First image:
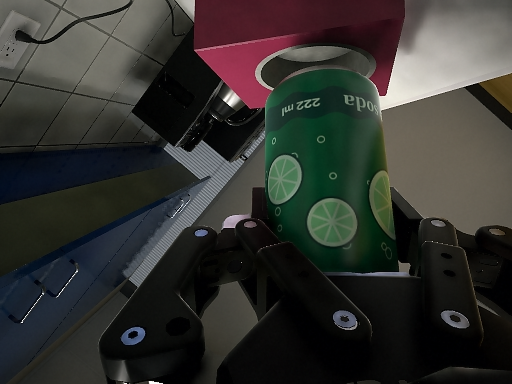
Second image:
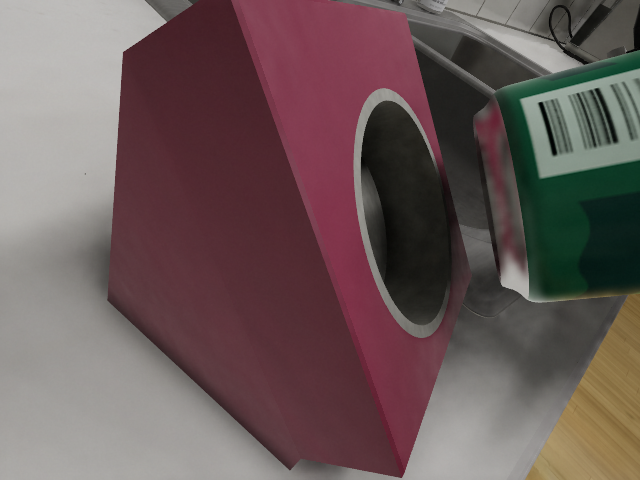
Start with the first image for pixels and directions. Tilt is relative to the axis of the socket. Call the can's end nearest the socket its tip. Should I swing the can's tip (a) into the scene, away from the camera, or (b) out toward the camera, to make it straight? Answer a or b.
b
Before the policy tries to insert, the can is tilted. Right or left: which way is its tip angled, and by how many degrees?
Left, 2.2 degrees
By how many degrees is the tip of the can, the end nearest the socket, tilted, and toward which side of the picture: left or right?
2.2° to the left
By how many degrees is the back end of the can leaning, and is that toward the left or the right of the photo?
2.2°, toward the right.
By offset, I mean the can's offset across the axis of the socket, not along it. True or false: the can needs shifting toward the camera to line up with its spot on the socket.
False
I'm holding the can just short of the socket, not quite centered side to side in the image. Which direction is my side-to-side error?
Rightward.
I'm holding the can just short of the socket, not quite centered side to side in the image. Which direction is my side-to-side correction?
Leftward.
